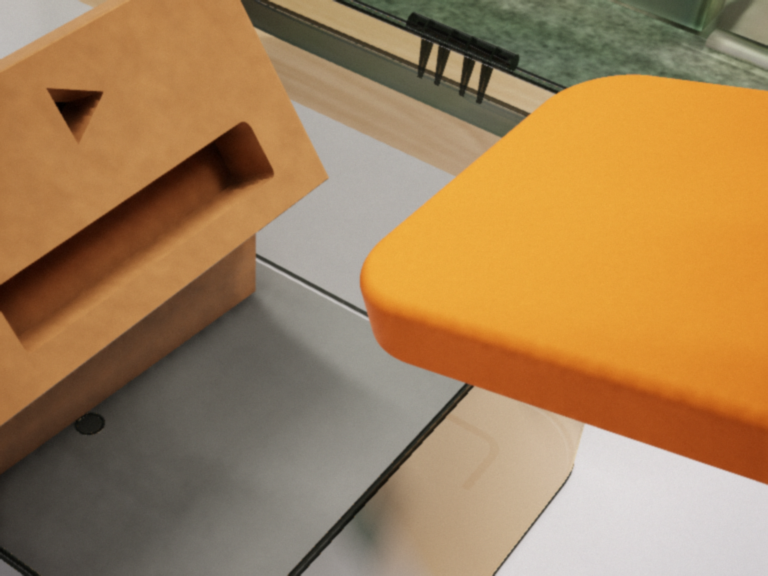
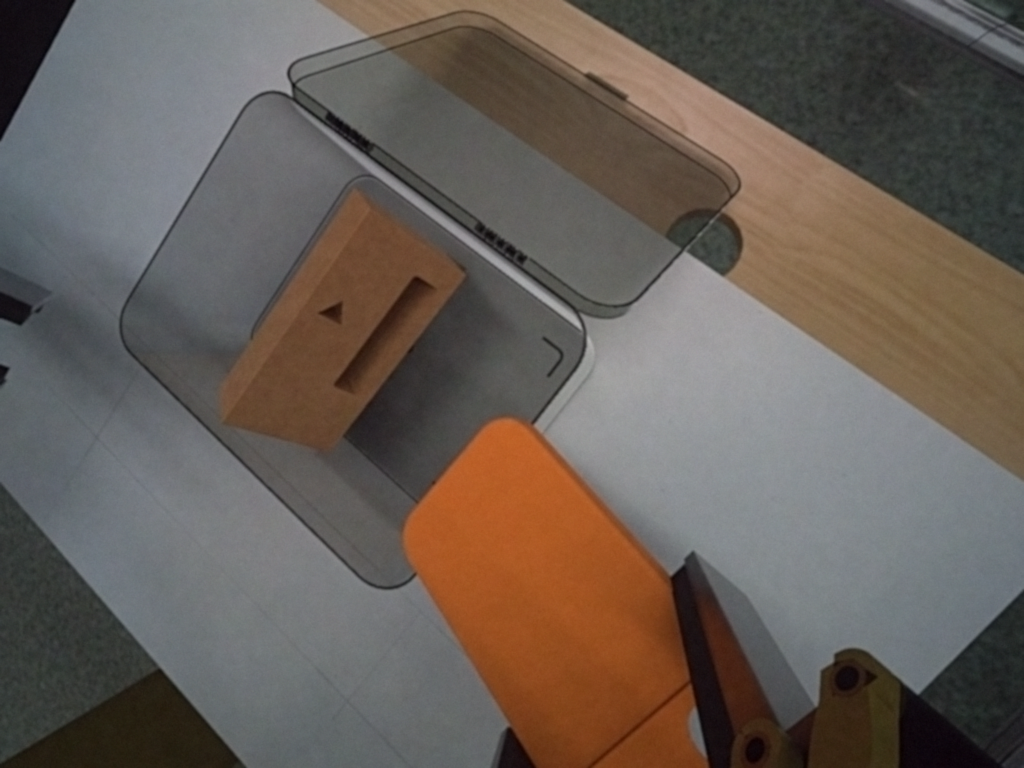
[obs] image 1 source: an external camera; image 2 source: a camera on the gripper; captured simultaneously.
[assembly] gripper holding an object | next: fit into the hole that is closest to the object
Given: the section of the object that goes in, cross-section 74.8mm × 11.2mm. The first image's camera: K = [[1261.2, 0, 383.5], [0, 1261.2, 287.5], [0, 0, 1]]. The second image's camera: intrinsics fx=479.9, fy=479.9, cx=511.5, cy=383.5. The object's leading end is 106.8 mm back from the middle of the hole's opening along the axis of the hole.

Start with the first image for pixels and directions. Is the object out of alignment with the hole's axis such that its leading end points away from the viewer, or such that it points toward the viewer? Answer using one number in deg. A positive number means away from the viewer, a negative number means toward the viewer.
-7
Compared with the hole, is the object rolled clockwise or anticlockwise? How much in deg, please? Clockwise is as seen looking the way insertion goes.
Anticlockwise, 1°
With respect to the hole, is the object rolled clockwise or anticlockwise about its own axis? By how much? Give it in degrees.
Anticlockwise, 1°
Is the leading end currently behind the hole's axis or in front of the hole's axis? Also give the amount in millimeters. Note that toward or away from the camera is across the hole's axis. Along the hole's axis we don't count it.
Behind, 0.4 mm
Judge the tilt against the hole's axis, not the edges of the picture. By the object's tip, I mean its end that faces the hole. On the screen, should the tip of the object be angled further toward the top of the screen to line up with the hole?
No
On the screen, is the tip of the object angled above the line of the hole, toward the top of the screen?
Yes
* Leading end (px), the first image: (470,191)
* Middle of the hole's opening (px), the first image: (144,228)
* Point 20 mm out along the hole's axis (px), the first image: (191,223)
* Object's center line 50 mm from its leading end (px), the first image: (743,250)
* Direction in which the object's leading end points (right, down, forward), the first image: [-0.75, -0.22, 0.62]
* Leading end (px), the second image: (452,470)
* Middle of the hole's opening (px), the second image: (384,338)
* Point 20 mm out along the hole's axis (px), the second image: (394,357)
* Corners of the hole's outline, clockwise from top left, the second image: (415,274), (438,289), (356,395), (332,386)
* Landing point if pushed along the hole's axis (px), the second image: (385,337)
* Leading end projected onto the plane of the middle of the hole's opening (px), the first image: (146,228)
